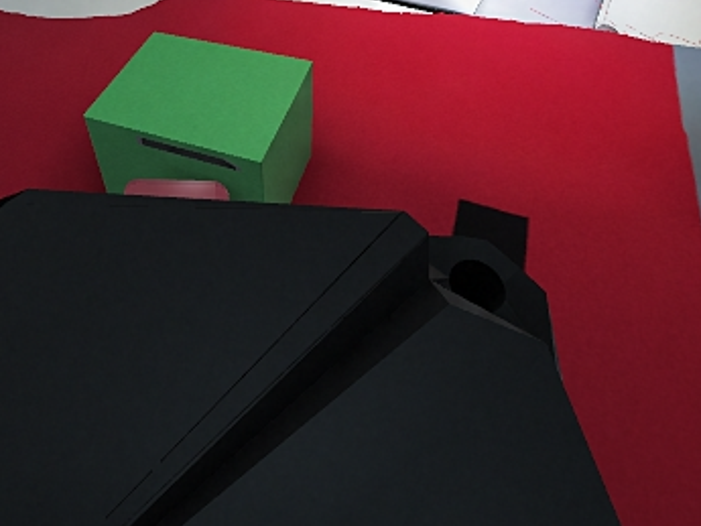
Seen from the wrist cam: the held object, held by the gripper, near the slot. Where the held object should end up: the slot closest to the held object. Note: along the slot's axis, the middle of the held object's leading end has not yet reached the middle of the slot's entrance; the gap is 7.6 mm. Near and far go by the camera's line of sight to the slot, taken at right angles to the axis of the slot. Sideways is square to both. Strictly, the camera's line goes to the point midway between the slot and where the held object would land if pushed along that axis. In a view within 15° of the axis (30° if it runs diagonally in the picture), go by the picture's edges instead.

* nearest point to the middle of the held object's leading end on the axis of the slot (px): (177, 169)
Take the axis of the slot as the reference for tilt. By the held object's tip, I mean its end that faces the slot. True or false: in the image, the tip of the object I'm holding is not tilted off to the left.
False
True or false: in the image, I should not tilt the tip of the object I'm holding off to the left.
True
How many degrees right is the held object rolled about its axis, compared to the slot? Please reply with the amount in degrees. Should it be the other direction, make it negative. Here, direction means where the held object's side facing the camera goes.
10.6
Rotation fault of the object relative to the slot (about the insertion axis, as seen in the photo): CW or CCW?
CW
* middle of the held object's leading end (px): (177, 182)
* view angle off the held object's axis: 52.6°
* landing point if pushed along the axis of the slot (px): (186, 166)
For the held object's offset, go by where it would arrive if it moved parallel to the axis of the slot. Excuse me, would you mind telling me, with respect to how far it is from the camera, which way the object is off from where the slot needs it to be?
Too far from the camera
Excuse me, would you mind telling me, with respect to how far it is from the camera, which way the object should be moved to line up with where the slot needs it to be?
Nearer the camera
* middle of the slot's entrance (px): (187, 153)
